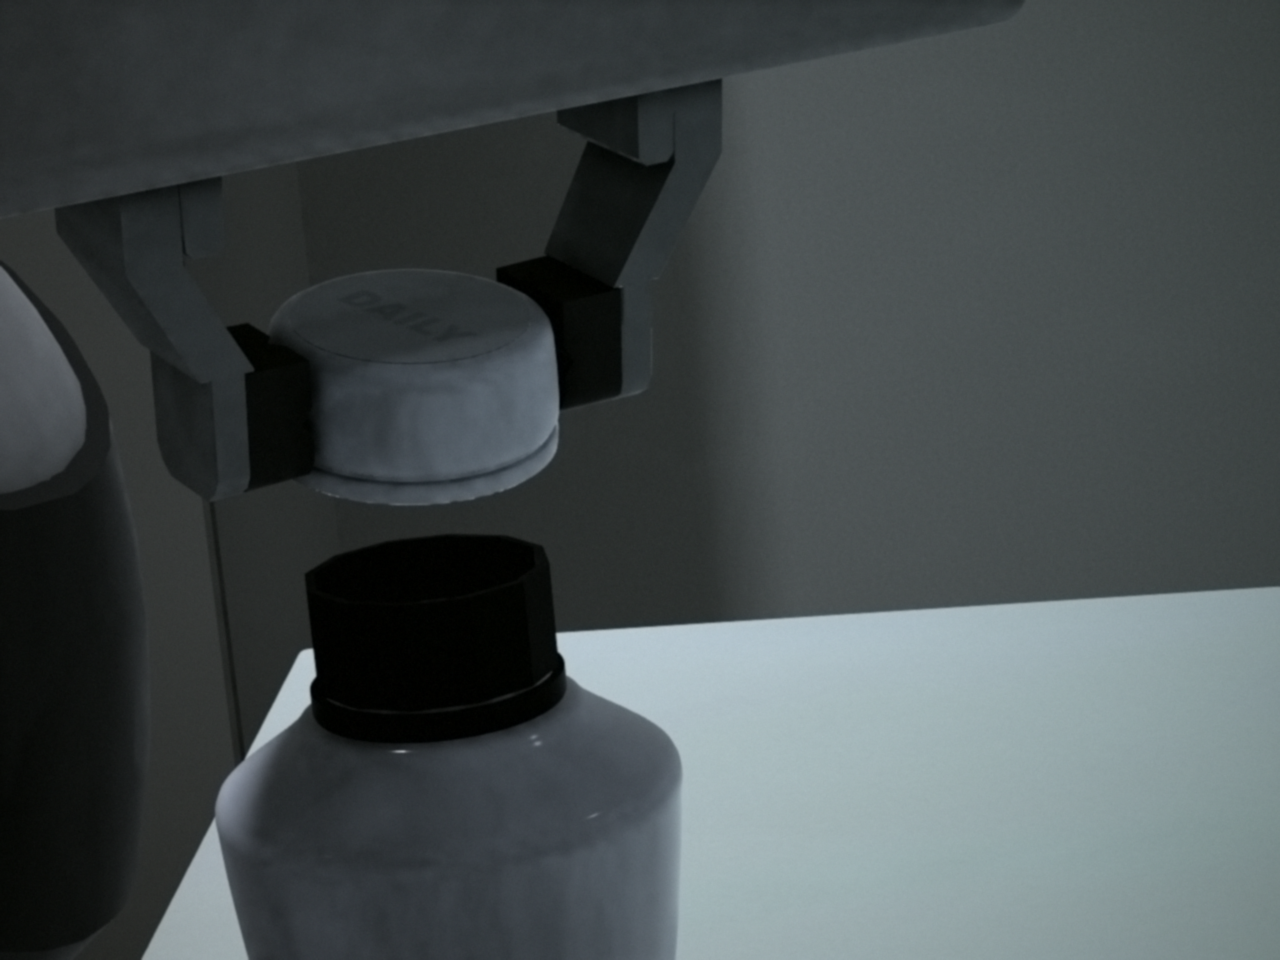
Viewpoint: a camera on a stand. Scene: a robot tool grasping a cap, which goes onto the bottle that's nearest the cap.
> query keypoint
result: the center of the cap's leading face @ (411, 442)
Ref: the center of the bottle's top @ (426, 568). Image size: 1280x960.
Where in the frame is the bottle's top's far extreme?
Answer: (423, 535)
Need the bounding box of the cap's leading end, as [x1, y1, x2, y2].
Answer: [264, 383, 557, 507]
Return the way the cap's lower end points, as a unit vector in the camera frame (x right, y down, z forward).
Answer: [-0.03, 0.90, 0.43]
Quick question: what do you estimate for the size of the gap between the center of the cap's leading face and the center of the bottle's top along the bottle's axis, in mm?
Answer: 18
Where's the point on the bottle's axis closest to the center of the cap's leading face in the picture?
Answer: (413, 441)
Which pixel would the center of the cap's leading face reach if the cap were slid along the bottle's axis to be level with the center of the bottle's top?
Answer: (424, 569)
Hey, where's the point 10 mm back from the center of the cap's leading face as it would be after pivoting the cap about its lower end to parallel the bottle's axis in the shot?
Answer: (403, 371)
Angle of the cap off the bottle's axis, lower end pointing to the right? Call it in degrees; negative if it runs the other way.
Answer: -5
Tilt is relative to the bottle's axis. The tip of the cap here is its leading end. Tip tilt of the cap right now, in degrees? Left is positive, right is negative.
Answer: +5°
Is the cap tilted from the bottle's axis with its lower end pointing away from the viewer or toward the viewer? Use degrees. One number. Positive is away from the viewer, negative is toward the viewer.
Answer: 12
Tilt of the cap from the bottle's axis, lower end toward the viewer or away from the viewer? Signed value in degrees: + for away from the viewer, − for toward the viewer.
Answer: 12
